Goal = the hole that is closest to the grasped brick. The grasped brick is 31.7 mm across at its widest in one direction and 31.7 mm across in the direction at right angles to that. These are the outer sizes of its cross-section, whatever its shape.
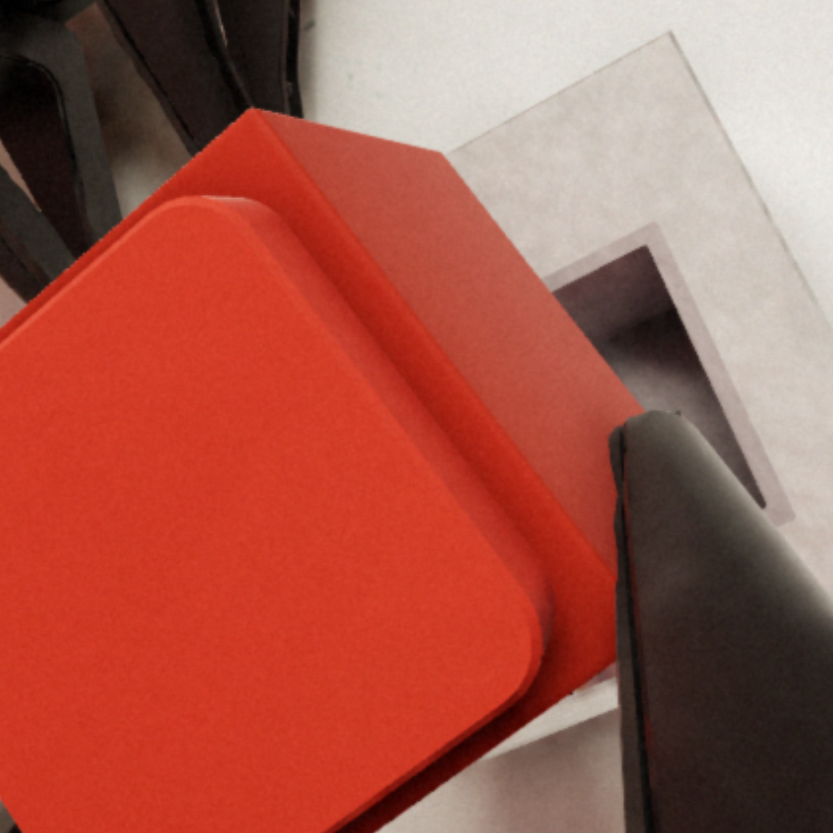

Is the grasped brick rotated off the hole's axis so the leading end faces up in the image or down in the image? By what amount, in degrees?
up, 15°

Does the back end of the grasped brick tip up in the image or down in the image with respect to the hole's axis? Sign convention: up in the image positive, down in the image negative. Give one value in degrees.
-15

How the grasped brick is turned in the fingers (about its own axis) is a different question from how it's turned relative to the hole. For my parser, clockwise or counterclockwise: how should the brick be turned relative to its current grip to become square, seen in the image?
clockwise

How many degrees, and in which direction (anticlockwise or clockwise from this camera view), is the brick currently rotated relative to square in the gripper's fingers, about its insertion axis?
13°, anticlockwise

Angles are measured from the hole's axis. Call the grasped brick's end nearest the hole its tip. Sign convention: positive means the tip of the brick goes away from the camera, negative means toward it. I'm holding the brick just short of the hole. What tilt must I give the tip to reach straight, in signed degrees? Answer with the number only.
-21

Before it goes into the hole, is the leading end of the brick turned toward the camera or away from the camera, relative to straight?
away

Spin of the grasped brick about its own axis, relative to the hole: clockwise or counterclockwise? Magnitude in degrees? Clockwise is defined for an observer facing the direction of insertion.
counterclockwise, 12°

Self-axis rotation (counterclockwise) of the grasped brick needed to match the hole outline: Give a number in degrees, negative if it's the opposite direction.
-12

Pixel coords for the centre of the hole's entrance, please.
[572, 427]

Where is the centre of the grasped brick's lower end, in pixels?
[412, 409]

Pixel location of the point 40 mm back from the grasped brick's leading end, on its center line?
[189, 562]

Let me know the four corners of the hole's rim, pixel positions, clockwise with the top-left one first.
[412, 362], [646, 243], [767, 506], [493, 625]

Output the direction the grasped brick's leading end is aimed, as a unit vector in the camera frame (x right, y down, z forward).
[0.20, -0.01, 0.98]

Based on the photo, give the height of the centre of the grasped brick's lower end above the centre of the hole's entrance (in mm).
34.0 mm

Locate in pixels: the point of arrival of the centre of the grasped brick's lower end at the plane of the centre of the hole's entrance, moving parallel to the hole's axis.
[553, 471]
